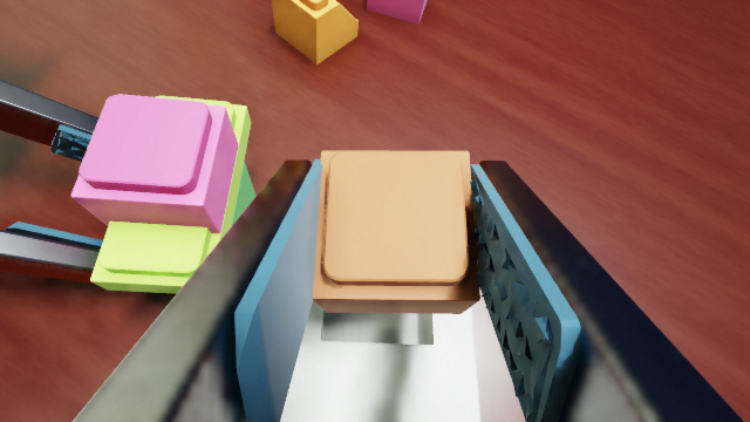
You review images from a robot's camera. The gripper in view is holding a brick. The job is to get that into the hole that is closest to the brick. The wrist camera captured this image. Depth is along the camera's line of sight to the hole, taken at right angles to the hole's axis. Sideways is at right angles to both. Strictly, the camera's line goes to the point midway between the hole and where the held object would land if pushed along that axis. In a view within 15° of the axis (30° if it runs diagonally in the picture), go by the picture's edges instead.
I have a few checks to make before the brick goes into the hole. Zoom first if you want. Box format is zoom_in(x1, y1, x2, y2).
zoom_in(280, 162, 540, 422)
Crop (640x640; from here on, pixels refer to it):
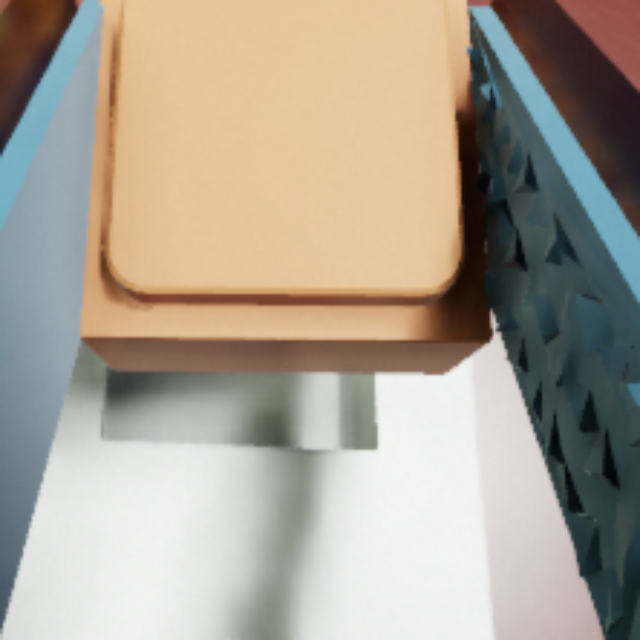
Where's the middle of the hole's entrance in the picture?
(243, 308)
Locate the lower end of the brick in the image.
(278, 209)
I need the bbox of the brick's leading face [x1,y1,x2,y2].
[109, 62, 449, 374]
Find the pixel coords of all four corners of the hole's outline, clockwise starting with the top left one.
(119, 178), (368, 192), (378, 451), (99, 440)
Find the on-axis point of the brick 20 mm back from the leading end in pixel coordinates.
(282, 139)
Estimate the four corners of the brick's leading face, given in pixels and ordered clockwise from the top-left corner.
(127, 62), (430, 63), (449, 374), (109, 370)
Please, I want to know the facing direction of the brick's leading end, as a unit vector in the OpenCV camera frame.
[0.03, 0.36, 0.93]
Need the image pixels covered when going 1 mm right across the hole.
7.6
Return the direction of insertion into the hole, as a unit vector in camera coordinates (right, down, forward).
[-0.11, 0.43, 0.90]
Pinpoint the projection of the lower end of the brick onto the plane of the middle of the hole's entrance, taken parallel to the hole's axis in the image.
(237, 306)
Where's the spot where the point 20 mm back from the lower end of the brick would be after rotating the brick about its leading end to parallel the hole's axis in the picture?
(315, 123)
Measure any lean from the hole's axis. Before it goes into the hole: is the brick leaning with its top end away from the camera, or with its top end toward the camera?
toward
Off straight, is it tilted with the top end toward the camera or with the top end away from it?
Top toward
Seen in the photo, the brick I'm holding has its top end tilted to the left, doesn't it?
Yes
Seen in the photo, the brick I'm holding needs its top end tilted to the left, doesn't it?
No
